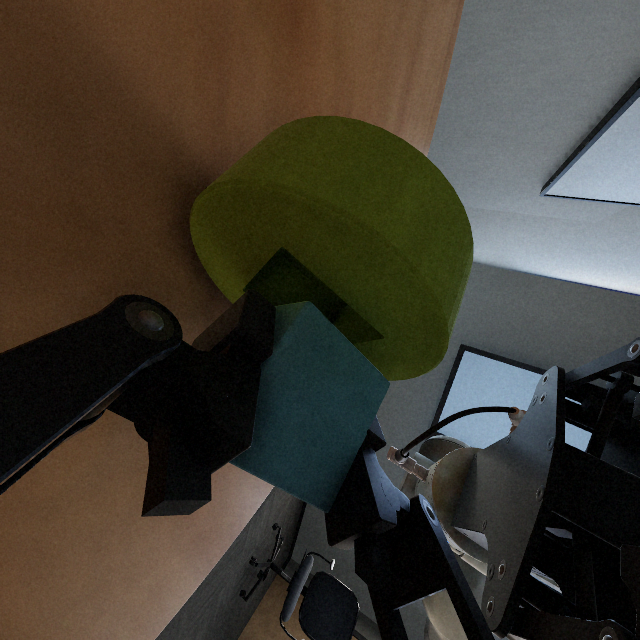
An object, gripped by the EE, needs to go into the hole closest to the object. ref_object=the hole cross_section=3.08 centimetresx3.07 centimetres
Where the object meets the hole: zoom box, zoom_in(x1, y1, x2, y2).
zoom_in(140, 210, 450, 520)
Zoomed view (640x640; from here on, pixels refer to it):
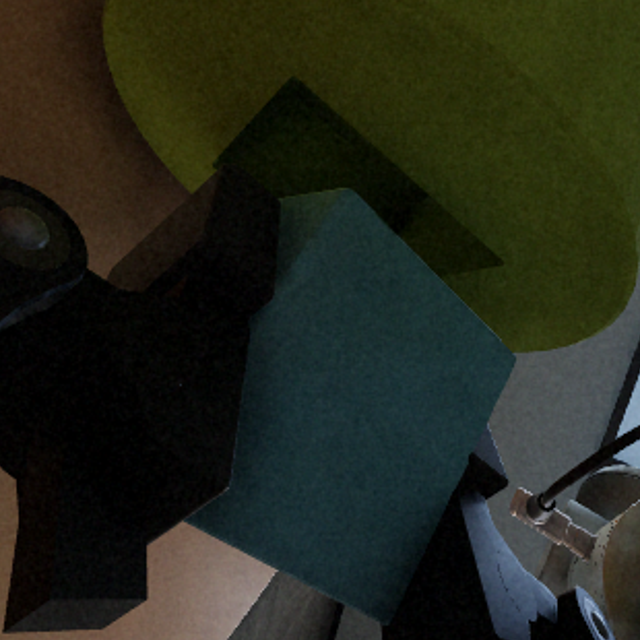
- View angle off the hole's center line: 64°
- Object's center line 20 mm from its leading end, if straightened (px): (280, 420)
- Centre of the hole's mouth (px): (341, 208)
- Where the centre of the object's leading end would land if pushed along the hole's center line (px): (382, 242)
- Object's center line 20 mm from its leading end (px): (272, 416)
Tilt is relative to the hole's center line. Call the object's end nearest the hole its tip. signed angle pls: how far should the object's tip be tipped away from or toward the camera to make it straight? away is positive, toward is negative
+4°
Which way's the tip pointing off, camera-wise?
Toward the camera.
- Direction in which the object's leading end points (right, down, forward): [0.51, -0.77, 0.38]
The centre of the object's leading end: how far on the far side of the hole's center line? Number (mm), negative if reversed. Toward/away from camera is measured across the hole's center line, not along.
2.2
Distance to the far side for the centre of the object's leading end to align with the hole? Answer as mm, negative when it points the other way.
-2.2
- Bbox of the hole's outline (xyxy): [210, 74, 507, 288]
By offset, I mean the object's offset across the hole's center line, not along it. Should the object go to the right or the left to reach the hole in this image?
The left
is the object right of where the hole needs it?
yes
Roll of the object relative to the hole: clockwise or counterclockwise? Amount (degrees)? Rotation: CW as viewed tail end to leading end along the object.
9° clockwise
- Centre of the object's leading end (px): (364, 273)
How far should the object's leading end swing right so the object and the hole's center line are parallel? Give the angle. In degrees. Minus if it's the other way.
-3
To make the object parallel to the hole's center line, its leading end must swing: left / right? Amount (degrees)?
3° left
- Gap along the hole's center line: 5.1 mm
